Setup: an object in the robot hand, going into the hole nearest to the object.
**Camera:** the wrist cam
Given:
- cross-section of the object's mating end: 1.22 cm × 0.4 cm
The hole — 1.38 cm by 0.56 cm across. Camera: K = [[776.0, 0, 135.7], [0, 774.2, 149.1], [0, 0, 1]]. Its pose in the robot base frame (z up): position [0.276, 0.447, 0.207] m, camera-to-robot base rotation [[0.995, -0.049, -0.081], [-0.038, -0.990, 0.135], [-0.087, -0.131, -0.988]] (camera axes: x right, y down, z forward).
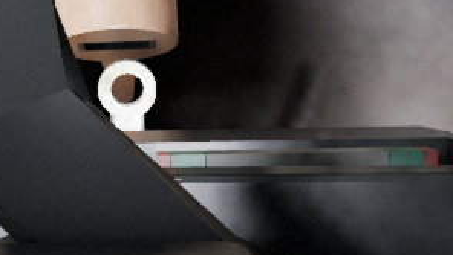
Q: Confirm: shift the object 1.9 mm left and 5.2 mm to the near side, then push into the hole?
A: Not yet. Tilt the object's back end 21.4° to the near side, pivoting on its leading end. Turn it 2.1° counterclockwise, as seen from its back end. Then make that move, and guide it straight in.

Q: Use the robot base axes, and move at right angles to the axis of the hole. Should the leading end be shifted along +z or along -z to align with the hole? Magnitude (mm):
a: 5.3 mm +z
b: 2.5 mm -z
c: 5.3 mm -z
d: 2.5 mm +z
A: a

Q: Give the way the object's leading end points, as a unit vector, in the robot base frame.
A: [0.05, 0.93, 0.36]

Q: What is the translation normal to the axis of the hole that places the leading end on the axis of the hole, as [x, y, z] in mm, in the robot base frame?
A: [-1.4, 0.0, 5.3]

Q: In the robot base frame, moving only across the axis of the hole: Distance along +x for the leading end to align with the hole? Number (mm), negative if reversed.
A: -1.4

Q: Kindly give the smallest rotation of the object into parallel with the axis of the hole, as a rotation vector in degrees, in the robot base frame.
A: [-21, 0, 3]

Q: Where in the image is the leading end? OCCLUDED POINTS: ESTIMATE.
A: (126, 59)

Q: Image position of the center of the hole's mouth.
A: (117, 45)

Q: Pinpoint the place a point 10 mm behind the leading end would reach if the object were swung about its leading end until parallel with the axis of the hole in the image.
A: (128, 106)

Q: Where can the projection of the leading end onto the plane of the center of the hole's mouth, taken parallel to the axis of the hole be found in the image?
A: (126, 52)

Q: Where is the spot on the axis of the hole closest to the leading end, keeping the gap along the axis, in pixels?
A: (117, 53)
